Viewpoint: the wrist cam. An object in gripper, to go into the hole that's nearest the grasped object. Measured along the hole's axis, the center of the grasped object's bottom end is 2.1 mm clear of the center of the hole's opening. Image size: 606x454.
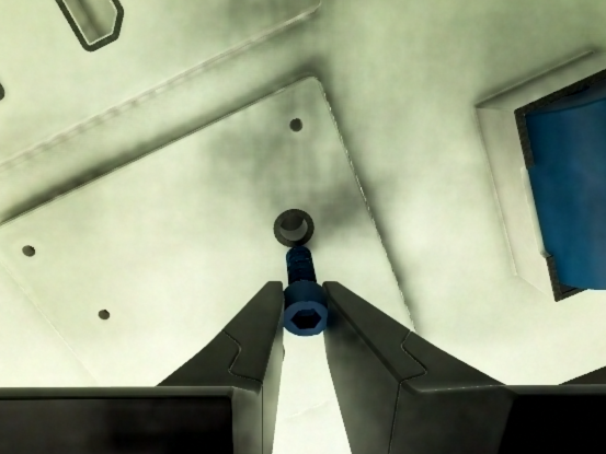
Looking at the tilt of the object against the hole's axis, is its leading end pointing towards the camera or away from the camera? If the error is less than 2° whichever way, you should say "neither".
Towards

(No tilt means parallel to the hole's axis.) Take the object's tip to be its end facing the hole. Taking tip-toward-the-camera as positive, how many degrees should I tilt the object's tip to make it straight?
-9 degrees

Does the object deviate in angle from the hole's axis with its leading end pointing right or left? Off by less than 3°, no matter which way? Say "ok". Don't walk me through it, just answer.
Right

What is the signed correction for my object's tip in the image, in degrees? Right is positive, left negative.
-6°

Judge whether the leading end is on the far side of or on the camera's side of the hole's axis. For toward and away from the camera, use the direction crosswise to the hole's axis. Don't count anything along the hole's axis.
Far side

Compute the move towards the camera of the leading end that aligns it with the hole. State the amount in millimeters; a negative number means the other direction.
8.6

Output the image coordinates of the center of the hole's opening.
(293, 228)

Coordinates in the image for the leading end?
(298, 255)

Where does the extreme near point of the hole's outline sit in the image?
(289, 215)

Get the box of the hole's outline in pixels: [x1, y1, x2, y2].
[279, 215, 307, 241]

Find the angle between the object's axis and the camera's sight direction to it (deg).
34°

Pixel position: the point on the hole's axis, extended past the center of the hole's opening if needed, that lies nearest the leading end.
(294, 230)

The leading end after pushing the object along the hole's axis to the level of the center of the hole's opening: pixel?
(297, 253)
